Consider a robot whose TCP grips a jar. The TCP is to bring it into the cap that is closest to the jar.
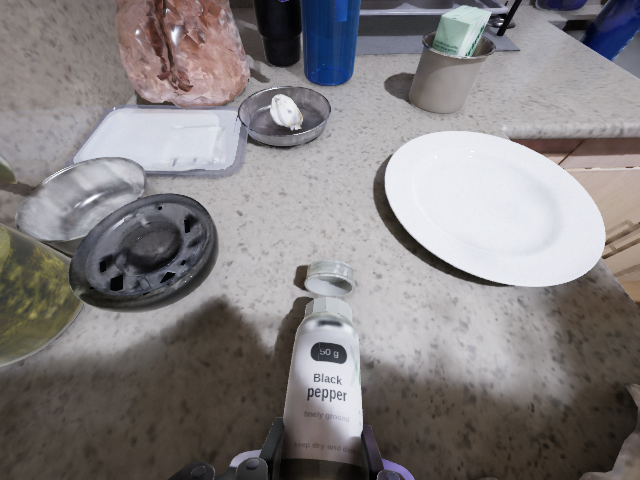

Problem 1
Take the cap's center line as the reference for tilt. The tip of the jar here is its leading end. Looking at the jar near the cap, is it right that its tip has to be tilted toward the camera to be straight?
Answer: Yes
